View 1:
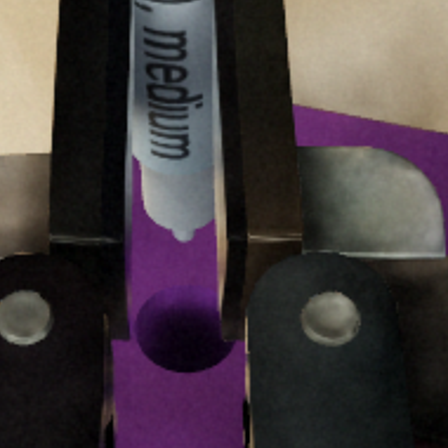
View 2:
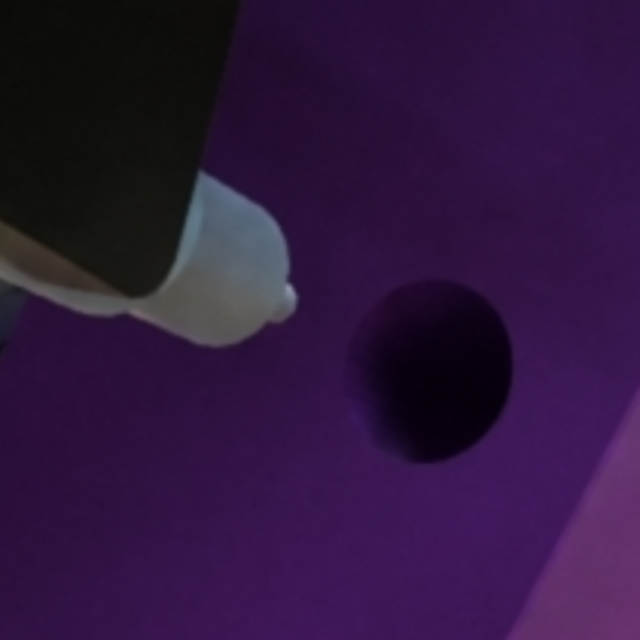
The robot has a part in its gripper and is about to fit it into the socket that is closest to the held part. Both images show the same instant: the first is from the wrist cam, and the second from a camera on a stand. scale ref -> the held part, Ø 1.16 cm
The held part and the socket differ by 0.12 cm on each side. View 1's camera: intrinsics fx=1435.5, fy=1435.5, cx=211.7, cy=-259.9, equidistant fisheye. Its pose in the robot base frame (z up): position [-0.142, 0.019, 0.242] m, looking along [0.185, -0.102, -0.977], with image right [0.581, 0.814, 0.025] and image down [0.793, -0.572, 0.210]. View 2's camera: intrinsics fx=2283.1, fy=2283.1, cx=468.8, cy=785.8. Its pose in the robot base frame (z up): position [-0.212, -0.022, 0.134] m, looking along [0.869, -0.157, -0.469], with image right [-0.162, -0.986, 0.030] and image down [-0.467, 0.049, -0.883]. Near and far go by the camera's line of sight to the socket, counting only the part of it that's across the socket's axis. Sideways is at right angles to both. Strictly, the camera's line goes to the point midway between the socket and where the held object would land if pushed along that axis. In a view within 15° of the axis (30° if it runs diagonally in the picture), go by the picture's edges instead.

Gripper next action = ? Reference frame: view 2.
It's lined up and straight, so guide it straight in.
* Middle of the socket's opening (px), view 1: [186, 327]
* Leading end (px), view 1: [184, 236]
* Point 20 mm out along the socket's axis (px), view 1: [185, 252]
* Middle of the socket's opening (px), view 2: [426, 371]
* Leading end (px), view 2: [285, 305]
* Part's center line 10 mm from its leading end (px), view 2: [213, 268]
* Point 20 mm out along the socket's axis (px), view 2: [308, 315]
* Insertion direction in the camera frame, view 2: [0.38, 0.02, 0.92]
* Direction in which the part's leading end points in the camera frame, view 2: [0.36, 0.03, 0.93]
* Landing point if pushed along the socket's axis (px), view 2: [427, 372]
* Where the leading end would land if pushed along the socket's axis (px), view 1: [185, 327]
